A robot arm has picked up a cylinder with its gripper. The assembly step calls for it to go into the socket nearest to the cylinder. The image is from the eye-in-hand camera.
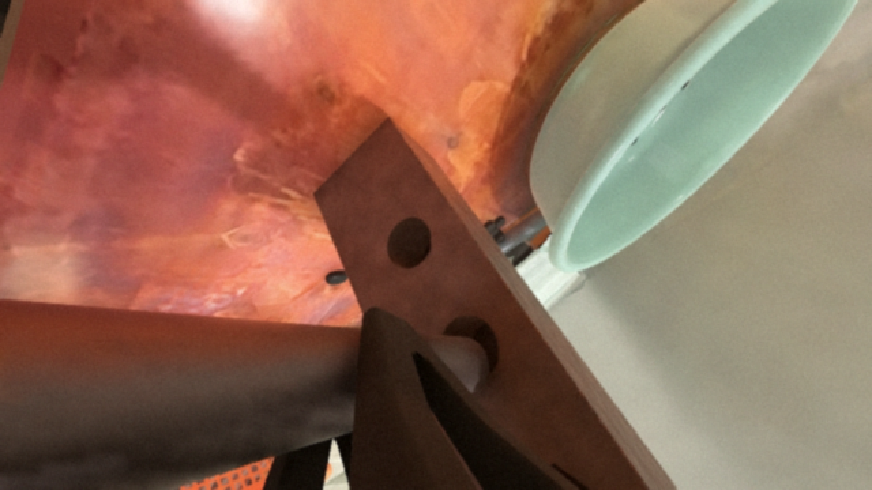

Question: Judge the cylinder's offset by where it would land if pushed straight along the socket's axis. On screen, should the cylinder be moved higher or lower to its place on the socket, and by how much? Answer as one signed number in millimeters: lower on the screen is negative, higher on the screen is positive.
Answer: +6.4 mm

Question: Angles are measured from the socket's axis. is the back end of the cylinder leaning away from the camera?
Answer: no
